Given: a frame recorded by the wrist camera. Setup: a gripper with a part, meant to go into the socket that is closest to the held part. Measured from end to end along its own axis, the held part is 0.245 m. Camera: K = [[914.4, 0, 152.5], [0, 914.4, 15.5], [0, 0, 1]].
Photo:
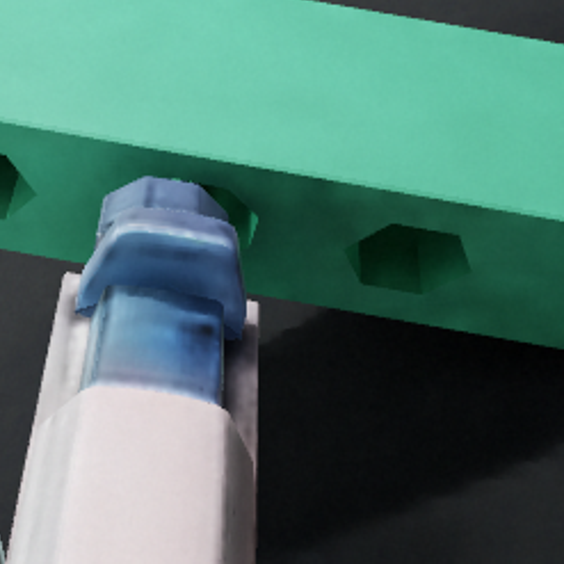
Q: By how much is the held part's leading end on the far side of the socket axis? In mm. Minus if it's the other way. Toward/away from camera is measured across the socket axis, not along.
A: -6.4
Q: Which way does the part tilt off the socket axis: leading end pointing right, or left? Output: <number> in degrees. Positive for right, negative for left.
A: -2
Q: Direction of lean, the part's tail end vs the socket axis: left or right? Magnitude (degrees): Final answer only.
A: right, 2°
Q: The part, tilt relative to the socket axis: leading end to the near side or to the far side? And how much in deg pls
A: far side, 7°
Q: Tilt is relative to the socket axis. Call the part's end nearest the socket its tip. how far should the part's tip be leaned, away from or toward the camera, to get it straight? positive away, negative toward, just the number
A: -7°
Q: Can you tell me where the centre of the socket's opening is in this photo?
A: [190, 221]
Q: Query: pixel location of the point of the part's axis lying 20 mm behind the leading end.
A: [150, 347]
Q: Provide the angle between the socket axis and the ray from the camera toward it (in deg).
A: 56°
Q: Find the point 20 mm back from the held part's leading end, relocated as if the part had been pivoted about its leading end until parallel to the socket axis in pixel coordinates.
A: [144, 356]
